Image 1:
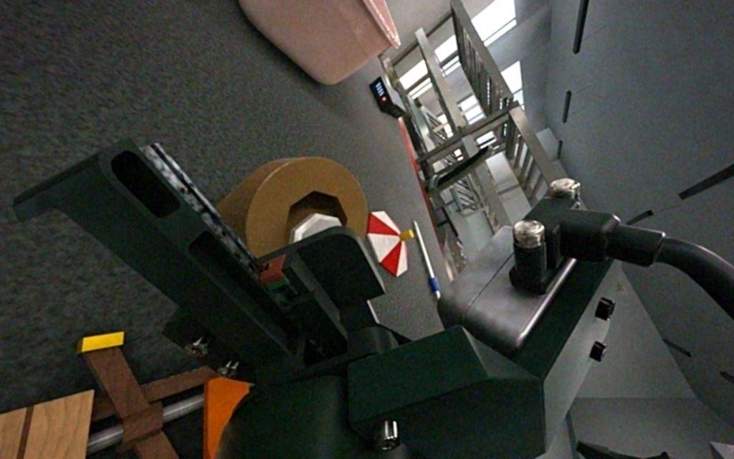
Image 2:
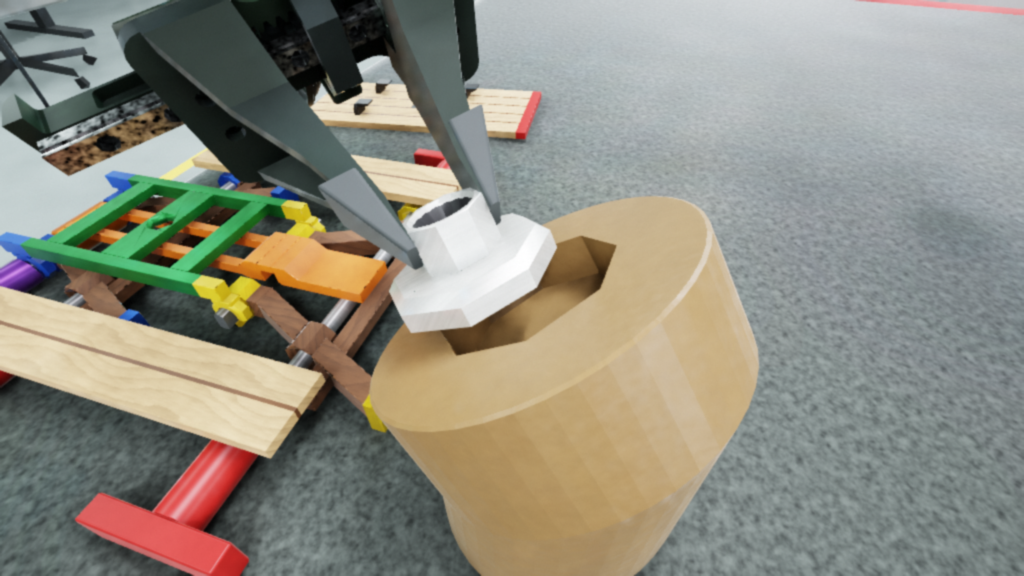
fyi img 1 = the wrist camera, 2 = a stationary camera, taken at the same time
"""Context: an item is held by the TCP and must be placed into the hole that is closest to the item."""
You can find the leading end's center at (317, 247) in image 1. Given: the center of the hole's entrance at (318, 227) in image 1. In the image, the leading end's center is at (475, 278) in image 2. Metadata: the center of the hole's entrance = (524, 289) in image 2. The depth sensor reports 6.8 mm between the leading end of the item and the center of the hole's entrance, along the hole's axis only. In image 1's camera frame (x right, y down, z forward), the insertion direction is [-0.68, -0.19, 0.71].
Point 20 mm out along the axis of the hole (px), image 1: (334, 232)
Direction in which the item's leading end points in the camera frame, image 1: [-0.73, -0.06, 0.68]
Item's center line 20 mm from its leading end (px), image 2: (445, 218)
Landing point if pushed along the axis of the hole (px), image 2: (487, 297)
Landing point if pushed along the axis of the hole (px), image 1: (312, 245)
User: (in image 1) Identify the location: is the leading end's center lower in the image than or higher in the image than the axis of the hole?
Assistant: Lower
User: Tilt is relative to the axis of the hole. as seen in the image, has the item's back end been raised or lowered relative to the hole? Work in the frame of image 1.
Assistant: it's been raised.
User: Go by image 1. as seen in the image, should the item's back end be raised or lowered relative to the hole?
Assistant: it should be lowered.
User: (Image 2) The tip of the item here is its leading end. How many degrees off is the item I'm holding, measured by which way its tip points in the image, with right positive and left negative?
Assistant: -5°
